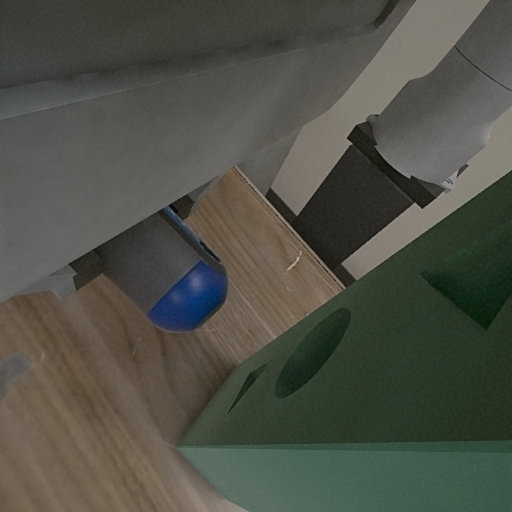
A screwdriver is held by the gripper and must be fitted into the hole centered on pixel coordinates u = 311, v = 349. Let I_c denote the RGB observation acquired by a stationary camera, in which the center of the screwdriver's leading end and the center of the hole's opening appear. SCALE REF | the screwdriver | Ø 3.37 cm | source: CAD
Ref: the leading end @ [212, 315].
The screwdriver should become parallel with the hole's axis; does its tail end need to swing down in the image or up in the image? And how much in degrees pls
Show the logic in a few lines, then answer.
Leading end at [212, 315]
30 mm back along its center line: [157, 259]
If it were straight, that would be at [156, 263]
The difference has a component of 4.2 px up in the image
At about 2.7 px/mm, that's 4.2 / 2.7 = 1.6 mm
Its tail end leans asin(1.6 / 30) = 3° that way, so its leading end points down in the image
=> Down, 3°
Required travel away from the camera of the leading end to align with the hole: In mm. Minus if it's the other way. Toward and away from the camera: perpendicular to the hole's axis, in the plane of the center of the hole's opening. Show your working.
Leading end at [212, 315], hole at [311, 349]
Gap along the axis ≈ 31.1 mm
Pushed straight in, it lands at [274, 373]
Its miss has a component of 13.4 px away from the camera
Scale that way ≈ 0.74 px/mm
Offset = 13.4 / 0.74 = 18.1 mm
=> -18.1
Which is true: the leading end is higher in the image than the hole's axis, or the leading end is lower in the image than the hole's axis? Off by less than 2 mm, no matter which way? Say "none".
Lower
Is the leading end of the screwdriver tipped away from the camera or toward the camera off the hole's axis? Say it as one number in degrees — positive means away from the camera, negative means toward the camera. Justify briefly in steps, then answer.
Leading end at [212, 315]
30 mm back along its center line: [157, 259]
If it were straight, that would be at [156, 263]
The difference has a component of 3.1 px toward the camera
At about 0.92 px/mm, that's 3.1 / 0.92 = 3.4 mm
Its tail end leans asin(3.4 / 30) = 7° that way, so its leading end points away from the camera
=> 7
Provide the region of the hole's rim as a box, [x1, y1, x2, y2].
[274, 307, 351, 398]
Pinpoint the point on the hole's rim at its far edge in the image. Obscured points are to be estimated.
[299, 344]
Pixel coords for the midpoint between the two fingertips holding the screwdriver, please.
[123, 238]
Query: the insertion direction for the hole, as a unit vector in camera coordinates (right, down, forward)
[0.75, 0.66, -0.10]
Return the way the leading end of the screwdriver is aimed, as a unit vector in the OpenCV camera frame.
[0.70, 0.71, 0.00]
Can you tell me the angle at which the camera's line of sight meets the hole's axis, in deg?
75°
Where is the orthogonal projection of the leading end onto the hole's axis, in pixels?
[237, 283]
